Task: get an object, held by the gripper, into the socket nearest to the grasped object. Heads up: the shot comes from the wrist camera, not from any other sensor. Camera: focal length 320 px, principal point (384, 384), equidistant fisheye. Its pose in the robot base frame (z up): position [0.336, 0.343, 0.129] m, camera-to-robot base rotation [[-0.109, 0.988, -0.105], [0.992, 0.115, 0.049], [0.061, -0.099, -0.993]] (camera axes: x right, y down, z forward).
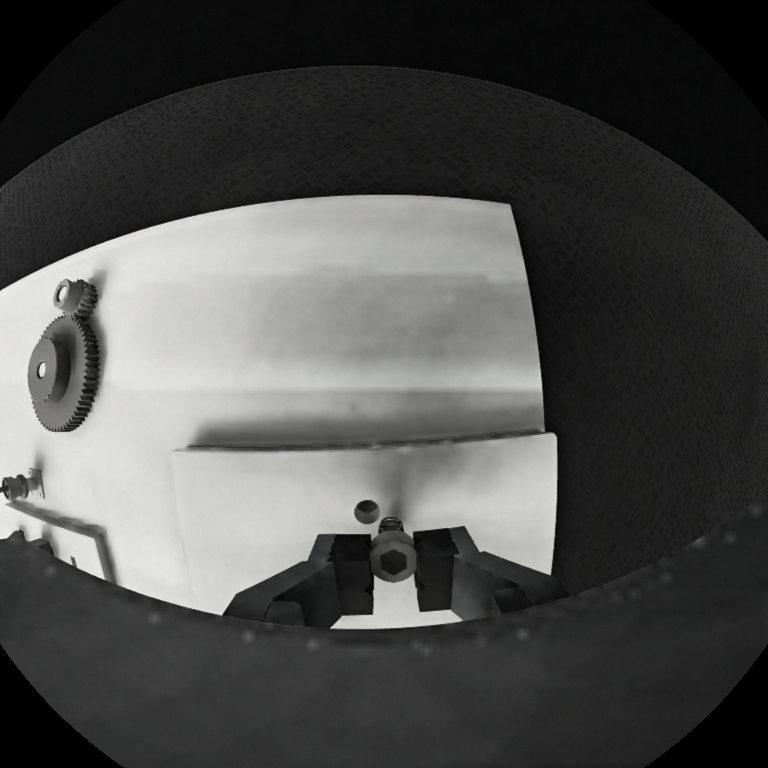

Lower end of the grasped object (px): (390, 527)
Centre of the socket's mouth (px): (367, 512)
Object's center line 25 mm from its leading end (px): (393, 557)
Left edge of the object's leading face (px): (378, 528)
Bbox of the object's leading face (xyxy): [378, 515, 403, 538]
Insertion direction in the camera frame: [-0.06, 0.10, 0.99]
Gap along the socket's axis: 4.3 mm
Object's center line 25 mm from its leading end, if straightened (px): (398, 557)
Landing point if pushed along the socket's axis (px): (389, 523)
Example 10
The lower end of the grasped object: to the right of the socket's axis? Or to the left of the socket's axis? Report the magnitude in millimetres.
Right, 7.2 mm
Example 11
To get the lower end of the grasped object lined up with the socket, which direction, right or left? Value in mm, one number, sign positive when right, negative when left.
-7.2
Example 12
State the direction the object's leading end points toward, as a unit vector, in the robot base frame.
[0.00, 0.06, -1.00]
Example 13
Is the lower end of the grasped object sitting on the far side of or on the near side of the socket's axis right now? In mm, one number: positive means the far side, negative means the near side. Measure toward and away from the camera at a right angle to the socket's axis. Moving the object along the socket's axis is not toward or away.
5.2
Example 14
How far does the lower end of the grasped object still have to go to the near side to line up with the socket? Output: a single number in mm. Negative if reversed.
5.2
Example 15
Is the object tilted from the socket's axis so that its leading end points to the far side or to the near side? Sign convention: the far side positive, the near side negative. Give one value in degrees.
1
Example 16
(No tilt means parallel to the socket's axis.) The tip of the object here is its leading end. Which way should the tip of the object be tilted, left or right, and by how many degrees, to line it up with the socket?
Left, 3 degrees
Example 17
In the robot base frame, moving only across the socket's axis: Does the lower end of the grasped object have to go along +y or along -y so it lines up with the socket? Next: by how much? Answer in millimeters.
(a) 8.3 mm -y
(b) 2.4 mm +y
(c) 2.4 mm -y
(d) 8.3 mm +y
a
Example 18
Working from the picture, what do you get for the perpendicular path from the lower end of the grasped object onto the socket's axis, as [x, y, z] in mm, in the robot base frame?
[-3.3, -8.3, 0.0]
